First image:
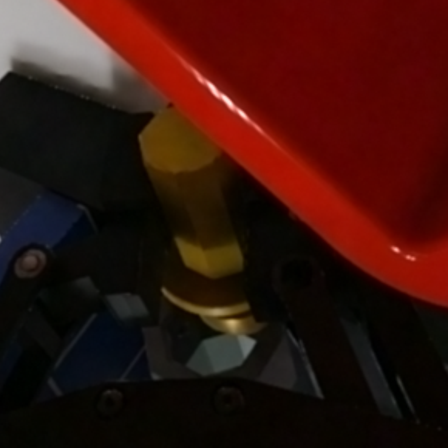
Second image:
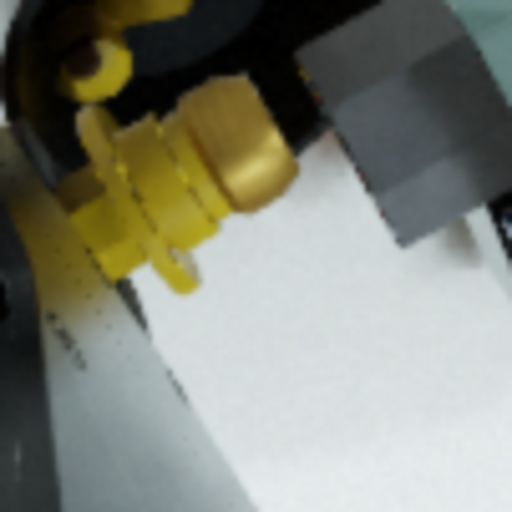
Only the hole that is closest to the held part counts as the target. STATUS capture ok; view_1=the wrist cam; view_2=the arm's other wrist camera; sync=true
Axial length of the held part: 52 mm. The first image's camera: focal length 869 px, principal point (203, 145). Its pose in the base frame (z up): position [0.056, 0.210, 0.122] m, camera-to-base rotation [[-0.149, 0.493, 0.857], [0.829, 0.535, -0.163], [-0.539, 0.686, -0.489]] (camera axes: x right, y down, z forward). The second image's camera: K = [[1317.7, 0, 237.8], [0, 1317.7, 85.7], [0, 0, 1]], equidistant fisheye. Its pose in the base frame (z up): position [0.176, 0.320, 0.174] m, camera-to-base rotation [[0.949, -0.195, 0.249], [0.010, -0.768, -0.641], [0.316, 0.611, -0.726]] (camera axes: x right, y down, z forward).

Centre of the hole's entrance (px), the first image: (211, 328)
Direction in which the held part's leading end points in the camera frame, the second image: [0.87, -0.50, -0.02]
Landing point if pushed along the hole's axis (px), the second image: (316, 98)
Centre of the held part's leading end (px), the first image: (242, 303)
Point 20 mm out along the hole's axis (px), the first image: (192, 275)
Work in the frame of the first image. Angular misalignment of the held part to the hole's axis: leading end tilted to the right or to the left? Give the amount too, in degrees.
Right, 1°
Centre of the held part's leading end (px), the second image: (274, 122)
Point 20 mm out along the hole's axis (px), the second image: (213, 223)
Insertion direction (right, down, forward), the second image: [0.87, -0.49, -0.03]
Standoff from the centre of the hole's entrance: 0.6 cm
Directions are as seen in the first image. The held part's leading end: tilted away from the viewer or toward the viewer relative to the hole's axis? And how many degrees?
Away, 1°
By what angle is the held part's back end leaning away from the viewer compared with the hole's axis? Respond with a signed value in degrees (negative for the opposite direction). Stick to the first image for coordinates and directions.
-1
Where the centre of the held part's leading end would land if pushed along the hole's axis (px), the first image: (247, 319)
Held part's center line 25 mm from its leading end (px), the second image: (110, 216)
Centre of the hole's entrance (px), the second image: (345, 150)
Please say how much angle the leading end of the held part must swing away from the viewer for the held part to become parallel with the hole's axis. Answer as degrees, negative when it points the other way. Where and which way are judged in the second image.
-1
